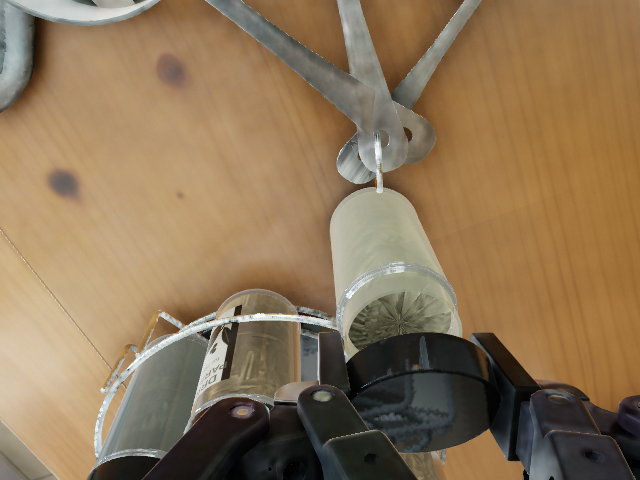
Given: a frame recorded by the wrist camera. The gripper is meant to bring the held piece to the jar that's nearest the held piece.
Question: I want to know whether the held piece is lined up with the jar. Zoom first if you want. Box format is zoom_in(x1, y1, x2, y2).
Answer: zoom_in(290, 230, 540, 480)
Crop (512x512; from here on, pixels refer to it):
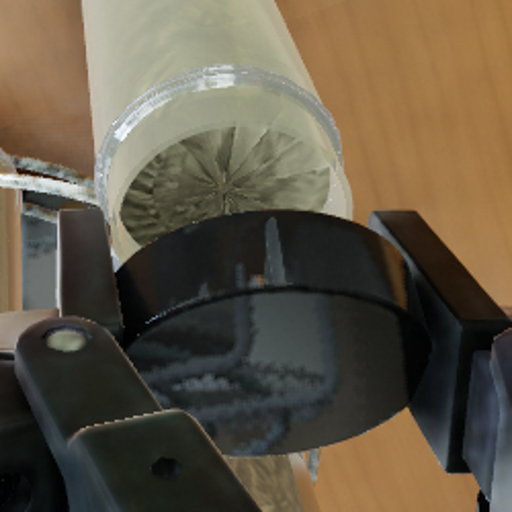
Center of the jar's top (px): [231, 222]
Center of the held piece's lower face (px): [254, 304]
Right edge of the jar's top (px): [353, 193]
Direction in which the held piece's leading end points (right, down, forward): [-0.01, -0.66, 0.75]
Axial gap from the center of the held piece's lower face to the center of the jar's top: 21.9 mm
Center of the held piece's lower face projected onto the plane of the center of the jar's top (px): [229, 212]
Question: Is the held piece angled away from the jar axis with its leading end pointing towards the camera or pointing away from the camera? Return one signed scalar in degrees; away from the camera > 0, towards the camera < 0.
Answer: -14
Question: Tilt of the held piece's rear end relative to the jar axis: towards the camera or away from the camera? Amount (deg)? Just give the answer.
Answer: Away, 14 degrees
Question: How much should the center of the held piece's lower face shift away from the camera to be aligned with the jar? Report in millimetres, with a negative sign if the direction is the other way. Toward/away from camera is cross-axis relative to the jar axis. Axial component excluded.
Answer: 2.2
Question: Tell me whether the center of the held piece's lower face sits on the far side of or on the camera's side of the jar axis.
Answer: Camera's side
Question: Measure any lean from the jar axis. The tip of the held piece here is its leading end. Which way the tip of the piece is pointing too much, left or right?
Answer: It points too much to the right.
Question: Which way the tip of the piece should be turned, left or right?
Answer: It should be turned to the left.
